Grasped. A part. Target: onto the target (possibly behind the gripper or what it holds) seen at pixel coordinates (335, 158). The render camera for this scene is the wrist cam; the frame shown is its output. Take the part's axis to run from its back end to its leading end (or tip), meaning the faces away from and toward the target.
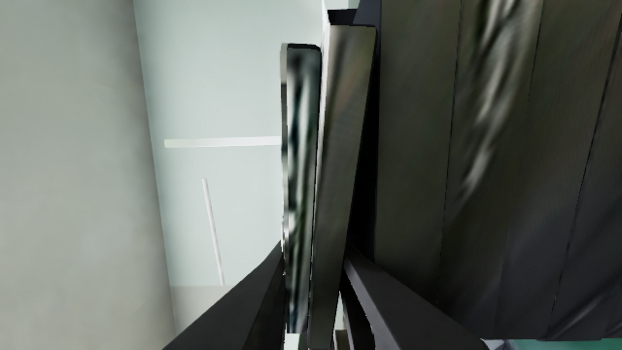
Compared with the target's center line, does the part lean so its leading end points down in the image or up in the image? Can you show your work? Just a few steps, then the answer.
Leading end at (322, 160)
20 mm back along its center line: (303, 159)
If it were straight, that would be at (303, 160)
The difference has a component of 1.1 px up in the image
At about 0.96 px/mm, that's 1.1 / 0.96 = 1.1 mm
Its back end leans asin(1.1 / 20) = 3° that way, so its leading end points down in the image
=> Down
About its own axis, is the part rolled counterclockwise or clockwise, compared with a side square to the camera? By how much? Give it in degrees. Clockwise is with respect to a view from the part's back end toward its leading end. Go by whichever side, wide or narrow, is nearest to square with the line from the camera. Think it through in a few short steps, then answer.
Across its leading end, its midline runs from (318, 221) to (328, 76)
Square to the camera, that would run from (320, 232) to (325, 83)
So it's rolled about 18° clockwise
=> 18 deg clockwise
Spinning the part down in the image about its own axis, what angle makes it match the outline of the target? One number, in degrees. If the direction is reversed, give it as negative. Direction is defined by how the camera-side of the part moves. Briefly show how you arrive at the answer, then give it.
Across its leading end, its midline runs from (318, 221) to (328, 76)
Matched to the target, that would run from (320, 230) to (326, 81)
So it's rolled about 15° down in the image
=> -15
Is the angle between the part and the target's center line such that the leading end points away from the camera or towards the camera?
Away
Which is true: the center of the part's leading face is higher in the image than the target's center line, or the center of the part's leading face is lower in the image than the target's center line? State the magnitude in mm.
1.5 mm lower
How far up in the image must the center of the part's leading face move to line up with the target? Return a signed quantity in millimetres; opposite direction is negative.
1.5
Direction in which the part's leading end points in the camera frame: [1.00, 0.03, 0.03]
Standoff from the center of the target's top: 13.0 mm
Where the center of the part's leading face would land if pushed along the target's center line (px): (335, 159)
